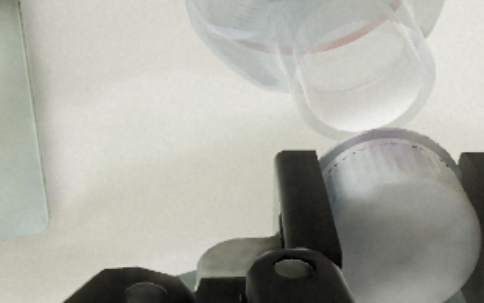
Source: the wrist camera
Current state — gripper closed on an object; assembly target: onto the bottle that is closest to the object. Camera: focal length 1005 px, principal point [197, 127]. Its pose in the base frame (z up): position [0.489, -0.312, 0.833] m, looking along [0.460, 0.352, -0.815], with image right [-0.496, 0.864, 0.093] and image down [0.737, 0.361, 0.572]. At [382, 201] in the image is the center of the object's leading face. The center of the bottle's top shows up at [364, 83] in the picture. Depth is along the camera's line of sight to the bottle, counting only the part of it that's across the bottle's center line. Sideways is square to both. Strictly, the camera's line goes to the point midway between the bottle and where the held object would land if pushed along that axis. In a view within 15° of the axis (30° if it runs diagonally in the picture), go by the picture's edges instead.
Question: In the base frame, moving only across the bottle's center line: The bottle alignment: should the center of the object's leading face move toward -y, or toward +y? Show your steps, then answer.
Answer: Move to the right ≈ 4.7 mm, along [-0.80, 0.60, 0.00]
Move further from the camera ≈ -6.1 mm, along [0.60, 0.80, 0.00]
y: 4.7 × 0.6 + -6.1 × 0.8 = -2.1 mm
Answer: -y
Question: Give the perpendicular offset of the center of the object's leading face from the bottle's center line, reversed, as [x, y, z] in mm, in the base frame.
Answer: [-7.4, -2.0, 0.0]
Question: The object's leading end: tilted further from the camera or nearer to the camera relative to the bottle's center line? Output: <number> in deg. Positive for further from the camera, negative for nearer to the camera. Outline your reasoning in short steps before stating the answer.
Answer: If it were straight, the object would be seen about 42° from end-on
It's seen about 28° from end-on
Its tail end leans 42 - 28 = 14° nearer to the camera, so its leading end points further from the camera
Answer: +14
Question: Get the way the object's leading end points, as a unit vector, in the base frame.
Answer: [0.14, 0.19, -0.97]
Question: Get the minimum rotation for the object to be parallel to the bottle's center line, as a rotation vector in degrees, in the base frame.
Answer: [-11, 8, 0]
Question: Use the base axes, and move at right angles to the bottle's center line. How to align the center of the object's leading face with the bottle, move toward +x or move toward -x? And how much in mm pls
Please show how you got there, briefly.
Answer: Move to the right ≈ 4.7 mm, along [-0.80, 0.60, 0.00]
Move further from the camera ≈ -6.1 mm, along [0.60, 0.80, 0.00]
x: 4.7 × -0.8 + -6.1 × 0.6 = -7.4 mm
Answer: -x, 7.4 mm
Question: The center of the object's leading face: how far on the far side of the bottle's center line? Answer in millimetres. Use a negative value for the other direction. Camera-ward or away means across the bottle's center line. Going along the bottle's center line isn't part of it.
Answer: +6.1
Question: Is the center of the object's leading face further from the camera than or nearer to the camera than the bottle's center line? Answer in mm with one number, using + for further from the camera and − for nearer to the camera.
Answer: +6.1
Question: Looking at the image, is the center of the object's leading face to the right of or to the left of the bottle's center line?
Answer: Left
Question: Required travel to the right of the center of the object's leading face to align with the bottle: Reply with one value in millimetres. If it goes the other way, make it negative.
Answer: +4.7
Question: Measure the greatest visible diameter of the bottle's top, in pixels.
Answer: 122 px
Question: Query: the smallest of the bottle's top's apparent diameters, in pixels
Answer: 97 px
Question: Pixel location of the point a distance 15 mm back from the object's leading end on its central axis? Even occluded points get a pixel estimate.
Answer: [398, 244]
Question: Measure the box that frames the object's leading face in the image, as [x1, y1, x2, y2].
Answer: [301, 126, 464, 271]
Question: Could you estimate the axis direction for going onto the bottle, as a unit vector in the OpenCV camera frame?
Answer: [-0.09, -0.57, 0.81]
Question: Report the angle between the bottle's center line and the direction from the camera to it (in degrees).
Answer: 36 deg
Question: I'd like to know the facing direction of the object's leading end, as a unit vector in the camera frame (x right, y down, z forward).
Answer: [0.00, -0.38, 0.92]
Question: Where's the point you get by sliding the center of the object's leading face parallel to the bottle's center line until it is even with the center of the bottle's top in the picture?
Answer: [350, 117]
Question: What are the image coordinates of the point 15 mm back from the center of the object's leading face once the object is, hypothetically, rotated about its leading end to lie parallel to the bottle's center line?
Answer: [405, 261]
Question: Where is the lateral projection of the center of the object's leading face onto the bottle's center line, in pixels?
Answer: [399, 165]
